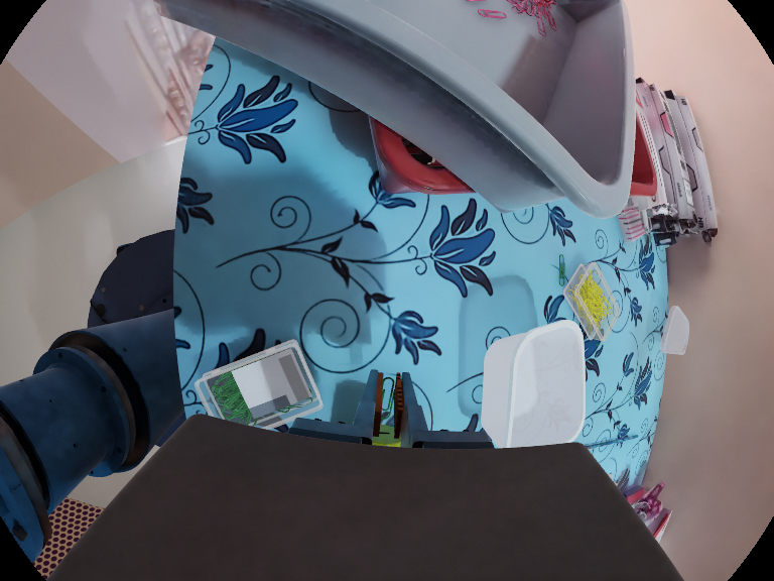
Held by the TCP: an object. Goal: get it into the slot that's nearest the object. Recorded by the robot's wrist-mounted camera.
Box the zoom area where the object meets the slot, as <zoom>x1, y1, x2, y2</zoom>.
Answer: <zoom>310, 360, 420, 470</zoom>
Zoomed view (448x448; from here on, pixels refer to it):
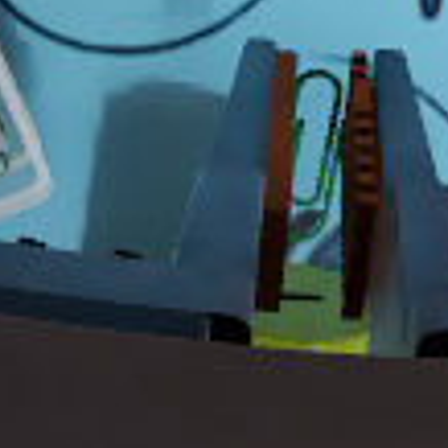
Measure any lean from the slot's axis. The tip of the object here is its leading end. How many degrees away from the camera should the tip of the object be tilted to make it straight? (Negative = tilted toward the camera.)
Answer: -18°
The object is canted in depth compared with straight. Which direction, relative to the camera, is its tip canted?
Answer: Away from the camera
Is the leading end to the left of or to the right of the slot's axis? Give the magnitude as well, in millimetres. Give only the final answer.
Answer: left, 0.8 mm
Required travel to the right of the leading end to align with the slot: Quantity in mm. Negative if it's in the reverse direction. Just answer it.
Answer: +0.8
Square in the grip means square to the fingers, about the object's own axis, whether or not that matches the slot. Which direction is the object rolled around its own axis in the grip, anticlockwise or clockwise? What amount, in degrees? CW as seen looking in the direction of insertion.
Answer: Hard to tell from this view: somewhere between 25° clockwise and 8° anticlockwise. I'd look again from closer, or from another side.
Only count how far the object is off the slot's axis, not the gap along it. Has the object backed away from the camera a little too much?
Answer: No
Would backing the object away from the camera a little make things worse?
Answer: No
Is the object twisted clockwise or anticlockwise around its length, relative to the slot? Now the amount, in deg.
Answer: Can't tell exactly from this view: somewhere between 30° clockwise and 4° anticlockwise. I'd look again from closer, or from another side.
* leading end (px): (293, 241)
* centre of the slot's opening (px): (289, 297)
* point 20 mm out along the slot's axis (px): (312, 171)
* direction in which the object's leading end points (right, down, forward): [-0.16, 0.95, 0.26]
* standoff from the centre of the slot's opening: 10.1 mm
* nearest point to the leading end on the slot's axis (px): (300, 235)
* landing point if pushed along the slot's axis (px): (282, 304)
